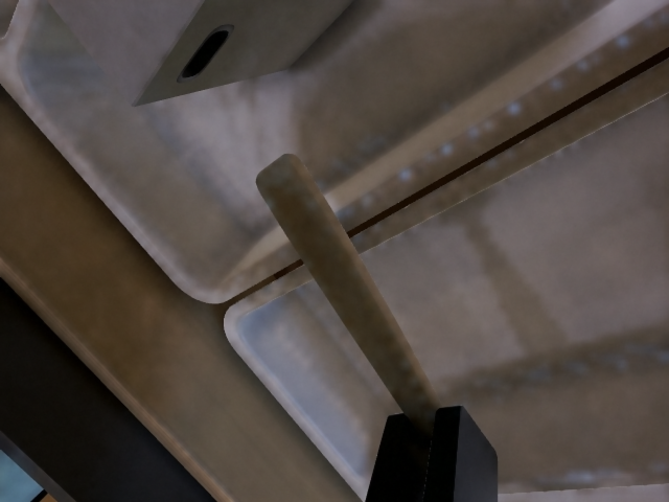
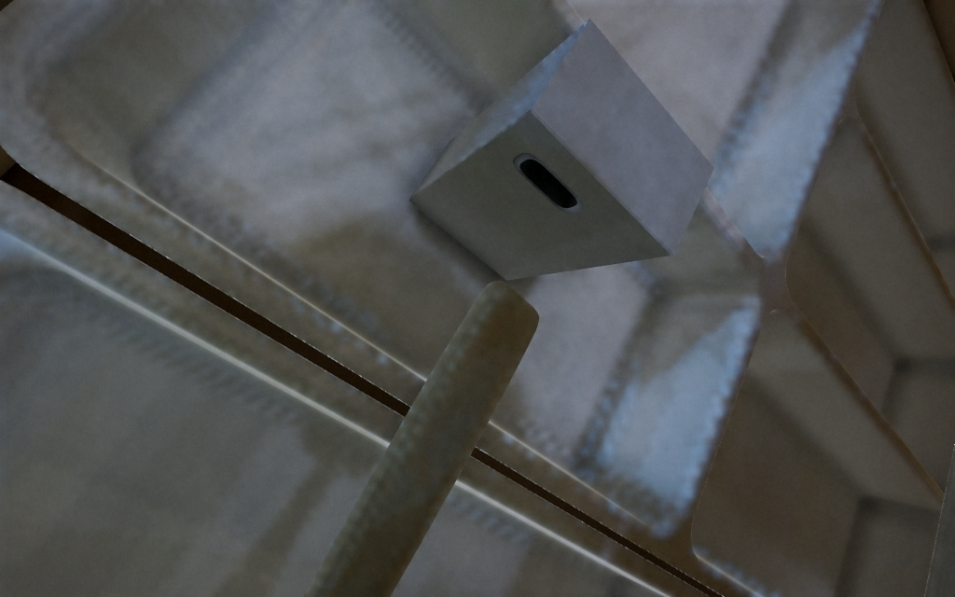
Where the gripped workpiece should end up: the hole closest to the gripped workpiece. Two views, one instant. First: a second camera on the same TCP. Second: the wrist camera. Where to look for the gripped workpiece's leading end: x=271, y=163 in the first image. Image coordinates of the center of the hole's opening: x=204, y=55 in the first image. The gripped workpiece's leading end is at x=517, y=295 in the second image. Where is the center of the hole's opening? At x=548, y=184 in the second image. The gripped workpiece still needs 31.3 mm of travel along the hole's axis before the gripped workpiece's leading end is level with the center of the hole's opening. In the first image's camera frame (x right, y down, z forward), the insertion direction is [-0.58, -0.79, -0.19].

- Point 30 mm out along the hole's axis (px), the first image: x=278, y=155
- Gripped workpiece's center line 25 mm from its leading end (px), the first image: x=324, y=249
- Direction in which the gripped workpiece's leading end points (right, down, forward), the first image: [-0.51, -0.84, -0.16]
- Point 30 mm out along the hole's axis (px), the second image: x=489, y=284
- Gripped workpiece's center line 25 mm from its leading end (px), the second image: x=458, y=399
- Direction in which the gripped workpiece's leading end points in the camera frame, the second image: [0.48, -0.79, 0.38]
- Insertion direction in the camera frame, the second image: [0.49, -0.82, 0.29]
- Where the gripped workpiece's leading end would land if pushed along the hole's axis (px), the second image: x=580, y=184
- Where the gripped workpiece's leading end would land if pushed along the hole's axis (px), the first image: x=187, y=48
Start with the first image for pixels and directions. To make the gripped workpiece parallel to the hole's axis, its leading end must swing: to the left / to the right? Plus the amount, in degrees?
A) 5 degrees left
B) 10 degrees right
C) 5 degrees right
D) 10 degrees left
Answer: A
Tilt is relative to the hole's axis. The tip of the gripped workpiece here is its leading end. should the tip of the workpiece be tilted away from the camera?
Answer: no
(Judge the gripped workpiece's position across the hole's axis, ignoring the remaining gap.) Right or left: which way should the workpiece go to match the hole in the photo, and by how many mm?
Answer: Right, 2 mm
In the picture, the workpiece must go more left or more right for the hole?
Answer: More right
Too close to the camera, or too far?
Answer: Too close.
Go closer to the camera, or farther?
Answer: Farther.
